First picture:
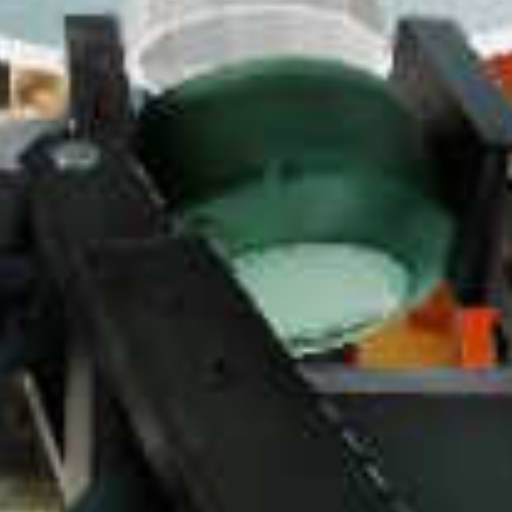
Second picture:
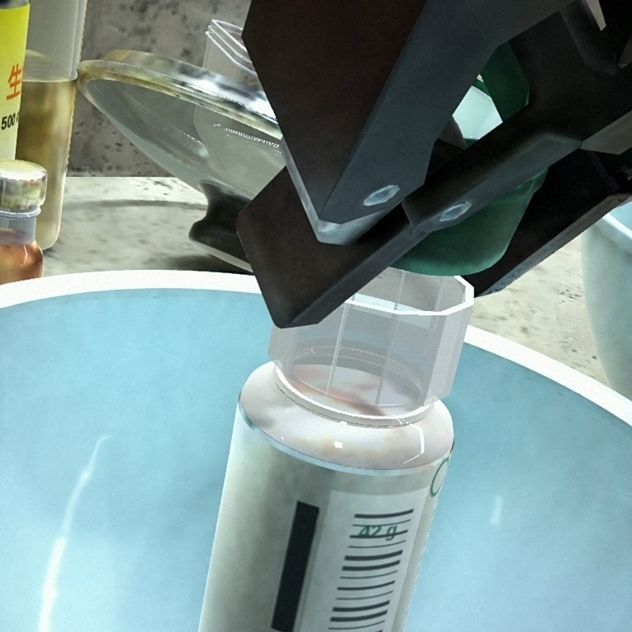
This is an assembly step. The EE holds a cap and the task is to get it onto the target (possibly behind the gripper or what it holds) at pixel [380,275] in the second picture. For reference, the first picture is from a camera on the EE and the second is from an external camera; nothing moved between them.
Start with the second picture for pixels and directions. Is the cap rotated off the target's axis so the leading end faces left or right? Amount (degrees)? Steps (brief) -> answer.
Leading end at [396, 208]
10 mm back along its center line: [415, 160]
If it were straight, that would be at [409, 153]
The difference has a component of 7.8 px right
At about 5.94 px/mm, that's 7.8 / 5.94 = 1.3 mm
Its rear end leans asin(1.3 / 10) = 7° that way, so its leading end points left
So: 7° left
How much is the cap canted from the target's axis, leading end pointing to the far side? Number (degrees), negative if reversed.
14
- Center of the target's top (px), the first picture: [255, 62]
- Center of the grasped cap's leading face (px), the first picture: [259, 148]
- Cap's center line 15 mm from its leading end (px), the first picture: [281, 247]
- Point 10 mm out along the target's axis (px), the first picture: [259, 131]
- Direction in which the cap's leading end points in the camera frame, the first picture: [-0.06, -0.75, 0.66]
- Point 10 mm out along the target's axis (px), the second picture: [392, 221]
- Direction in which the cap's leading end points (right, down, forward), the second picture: [-0.28, 0.76, 0.59]
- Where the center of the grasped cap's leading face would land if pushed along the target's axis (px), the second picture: [381, 275]
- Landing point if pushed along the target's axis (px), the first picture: [254, 62]
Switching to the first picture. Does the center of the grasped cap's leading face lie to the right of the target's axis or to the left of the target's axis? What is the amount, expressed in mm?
0.1 mm left
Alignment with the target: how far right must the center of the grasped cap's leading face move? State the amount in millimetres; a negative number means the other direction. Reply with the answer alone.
0.1
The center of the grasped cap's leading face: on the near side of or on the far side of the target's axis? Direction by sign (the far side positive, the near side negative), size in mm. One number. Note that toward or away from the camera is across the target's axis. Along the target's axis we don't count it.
-0.2
